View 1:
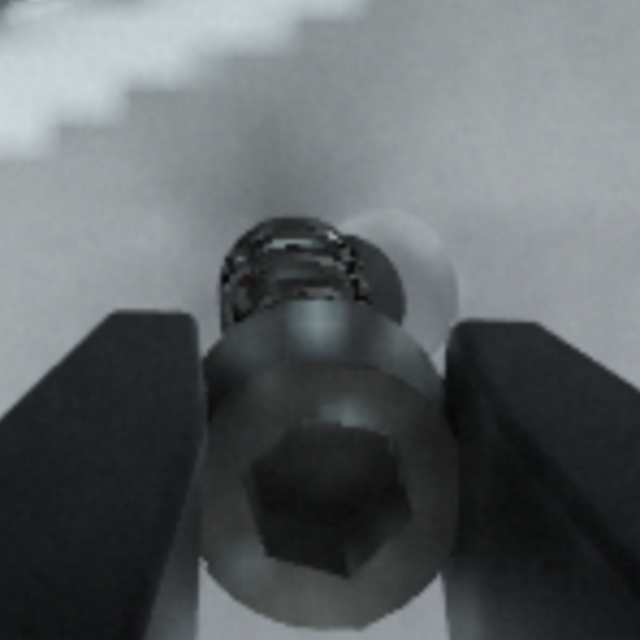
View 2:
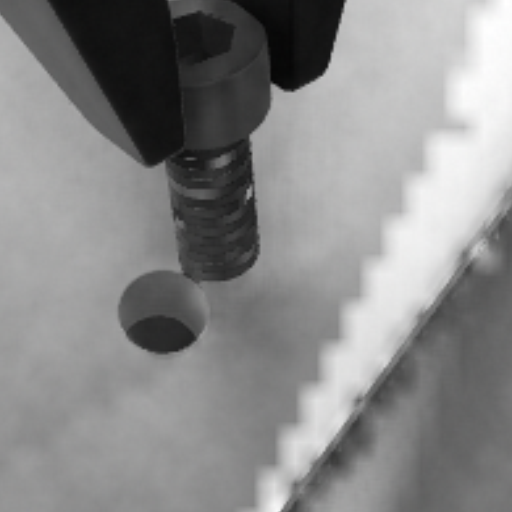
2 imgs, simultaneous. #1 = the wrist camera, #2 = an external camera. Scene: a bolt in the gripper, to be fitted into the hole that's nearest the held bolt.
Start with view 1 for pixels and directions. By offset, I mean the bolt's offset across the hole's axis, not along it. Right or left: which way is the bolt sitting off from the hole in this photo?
left

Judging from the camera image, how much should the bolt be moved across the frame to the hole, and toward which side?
6.7 mm toward the right

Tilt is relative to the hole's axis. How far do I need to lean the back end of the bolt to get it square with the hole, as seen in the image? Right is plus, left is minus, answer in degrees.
6°

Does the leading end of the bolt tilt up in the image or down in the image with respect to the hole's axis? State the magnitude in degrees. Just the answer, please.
22 deg up

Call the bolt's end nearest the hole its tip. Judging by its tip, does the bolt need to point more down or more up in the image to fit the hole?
down

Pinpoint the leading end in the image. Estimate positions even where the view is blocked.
[290, 283]

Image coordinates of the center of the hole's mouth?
[382, 290]

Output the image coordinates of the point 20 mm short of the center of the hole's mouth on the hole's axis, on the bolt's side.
[464, 267]

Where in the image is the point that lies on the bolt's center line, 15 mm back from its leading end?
[307, 384]

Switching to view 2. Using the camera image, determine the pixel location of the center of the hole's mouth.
[163, 311]

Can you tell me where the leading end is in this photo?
[219, 254]

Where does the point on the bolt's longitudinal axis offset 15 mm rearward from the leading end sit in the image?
[207, 146]

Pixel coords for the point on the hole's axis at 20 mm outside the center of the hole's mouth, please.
[172, 238]

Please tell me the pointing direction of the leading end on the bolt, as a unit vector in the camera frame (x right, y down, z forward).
[-0.04, 0.70, 0.71]

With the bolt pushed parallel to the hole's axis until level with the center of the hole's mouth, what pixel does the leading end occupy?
[215, 276]

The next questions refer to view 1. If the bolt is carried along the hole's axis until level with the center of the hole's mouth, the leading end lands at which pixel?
[272, 290]

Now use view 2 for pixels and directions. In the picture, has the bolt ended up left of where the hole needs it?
No
